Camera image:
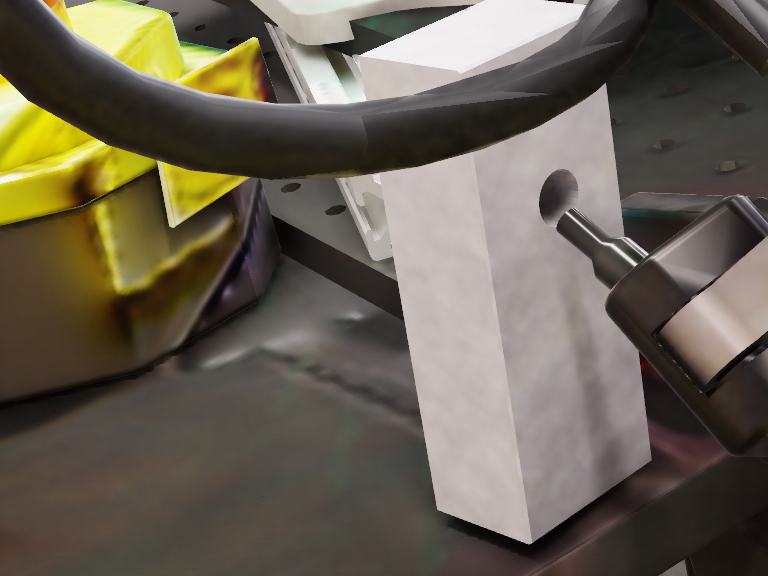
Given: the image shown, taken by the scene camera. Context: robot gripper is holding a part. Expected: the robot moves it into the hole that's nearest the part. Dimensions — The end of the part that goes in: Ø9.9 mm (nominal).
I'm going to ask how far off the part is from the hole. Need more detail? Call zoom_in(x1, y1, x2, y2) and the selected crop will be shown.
zoom_in(460, 110, 630, 280)
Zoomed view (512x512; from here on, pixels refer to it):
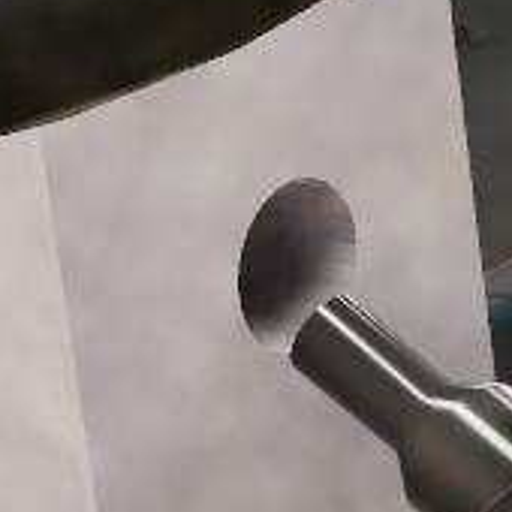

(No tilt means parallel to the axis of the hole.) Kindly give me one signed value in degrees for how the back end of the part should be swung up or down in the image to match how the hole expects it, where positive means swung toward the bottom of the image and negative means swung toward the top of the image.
-24°

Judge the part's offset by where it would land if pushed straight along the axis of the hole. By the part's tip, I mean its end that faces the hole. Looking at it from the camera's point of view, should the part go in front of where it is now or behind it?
behind

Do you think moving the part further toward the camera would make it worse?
Yes

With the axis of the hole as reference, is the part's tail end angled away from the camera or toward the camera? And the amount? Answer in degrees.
8° away

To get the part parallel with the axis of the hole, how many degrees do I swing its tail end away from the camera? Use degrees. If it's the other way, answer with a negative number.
-8

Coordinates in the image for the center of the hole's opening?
(298, 265)

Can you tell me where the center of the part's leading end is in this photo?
(324, 333)

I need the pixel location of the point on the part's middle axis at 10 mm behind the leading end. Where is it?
(431, 422)

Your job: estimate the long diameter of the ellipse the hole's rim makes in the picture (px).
179

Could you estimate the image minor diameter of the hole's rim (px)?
115

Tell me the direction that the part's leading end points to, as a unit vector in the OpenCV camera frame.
[-0.63, -0.58, 0.52]

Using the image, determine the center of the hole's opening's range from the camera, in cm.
38.5 cm

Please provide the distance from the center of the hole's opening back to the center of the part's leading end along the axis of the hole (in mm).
4.5

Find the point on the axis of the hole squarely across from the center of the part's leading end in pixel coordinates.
(350, 276)

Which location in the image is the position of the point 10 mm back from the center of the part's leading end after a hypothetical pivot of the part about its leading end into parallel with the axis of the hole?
(443, 359)

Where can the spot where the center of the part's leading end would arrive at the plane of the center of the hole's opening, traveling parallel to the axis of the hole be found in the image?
(272, 322)
